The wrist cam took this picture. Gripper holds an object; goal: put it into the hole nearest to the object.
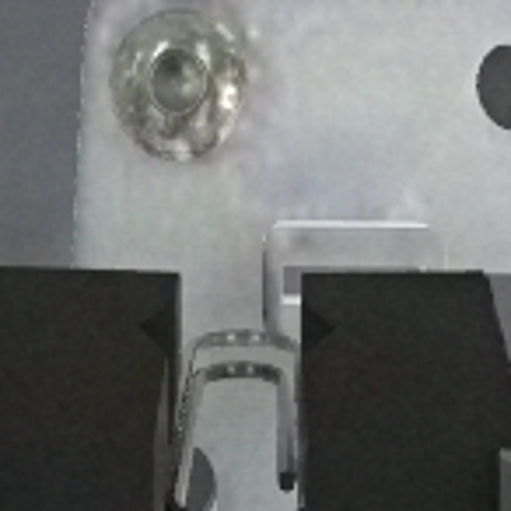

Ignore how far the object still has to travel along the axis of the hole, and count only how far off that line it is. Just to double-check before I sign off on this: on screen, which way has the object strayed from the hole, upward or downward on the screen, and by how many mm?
Downward, 2 mm
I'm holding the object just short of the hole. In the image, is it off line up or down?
down
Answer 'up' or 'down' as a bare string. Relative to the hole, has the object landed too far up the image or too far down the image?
down
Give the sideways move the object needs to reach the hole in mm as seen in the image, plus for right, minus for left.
+7 mm
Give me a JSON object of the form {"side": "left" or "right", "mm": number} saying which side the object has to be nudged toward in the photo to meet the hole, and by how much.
{"side": "right", "mm": 7}
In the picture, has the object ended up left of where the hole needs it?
Yes
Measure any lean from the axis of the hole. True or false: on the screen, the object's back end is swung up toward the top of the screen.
False
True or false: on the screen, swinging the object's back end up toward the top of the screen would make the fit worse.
False
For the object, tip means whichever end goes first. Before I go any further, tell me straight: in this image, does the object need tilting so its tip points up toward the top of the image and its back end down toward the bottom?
No
